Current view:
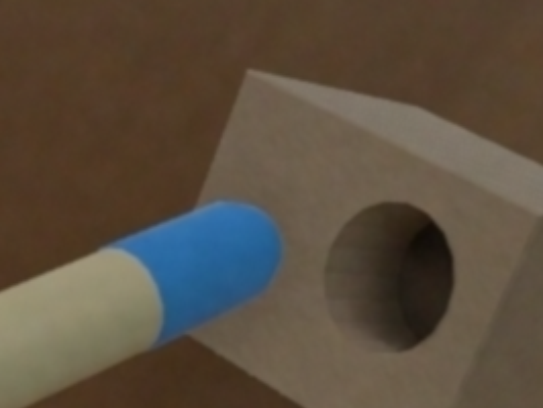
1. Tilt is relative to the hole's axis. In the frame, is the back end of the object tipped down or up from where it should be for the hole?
down
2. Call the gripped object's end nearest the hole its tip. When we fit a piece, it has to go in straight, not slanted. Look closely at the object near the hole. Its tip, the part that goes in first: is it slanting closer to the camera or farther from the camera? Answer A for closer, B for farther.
A
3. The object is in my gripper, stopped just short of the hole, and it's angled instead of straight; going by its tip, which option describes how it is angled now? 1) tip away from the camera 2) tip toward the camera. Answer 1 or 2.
2
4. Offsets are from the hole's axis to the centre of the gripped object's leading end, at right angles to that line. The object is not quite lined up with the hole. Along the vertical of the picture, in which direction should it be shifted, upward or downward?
Downward
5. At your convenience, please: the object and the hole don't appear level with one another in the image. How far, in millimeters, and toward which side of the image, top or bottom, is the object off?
Toward the top, 2.0 mm
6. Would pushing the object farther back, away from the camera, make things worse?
No
